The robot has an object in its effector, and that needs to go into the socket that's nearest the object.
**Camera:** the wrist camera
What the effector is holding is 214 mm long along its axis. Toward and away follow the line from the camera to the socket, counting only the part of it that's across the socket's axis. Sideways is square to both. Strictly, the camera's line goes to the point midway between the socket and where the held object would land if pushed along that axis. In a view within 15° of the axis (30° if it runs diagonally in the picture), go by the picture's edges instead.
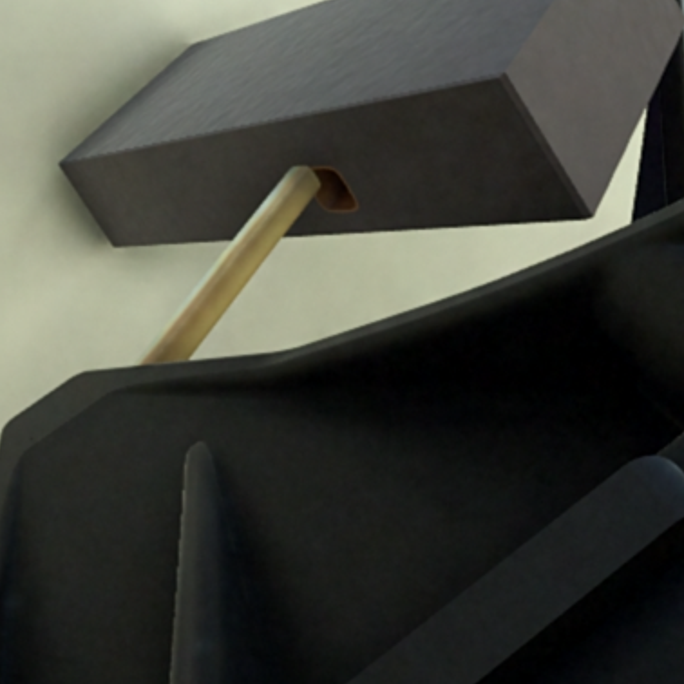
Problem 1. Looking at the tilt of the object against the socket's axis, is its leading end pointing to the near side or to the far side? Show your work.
If it were straight, the object would be seen about 56° from end-on
It's seen about 59° from end-on
Its back end leans 59 - 56 = 3° to the far side, so its leading end points to the near side
=> near side
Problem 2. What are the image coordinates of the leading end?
(306, 176)
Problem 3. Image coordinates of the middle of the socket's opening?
(329, 189)
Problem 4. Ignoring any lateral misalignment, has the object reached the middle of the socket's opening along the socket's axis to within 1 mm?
yes
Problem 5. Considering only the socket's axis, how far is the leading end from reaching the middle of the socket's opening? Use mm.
0.7 mm
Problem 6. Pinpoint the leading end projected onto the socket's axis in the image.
(327, 192)
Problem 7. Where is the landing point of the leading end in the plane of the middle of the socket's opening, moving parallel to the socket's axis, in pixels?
(309, 173)
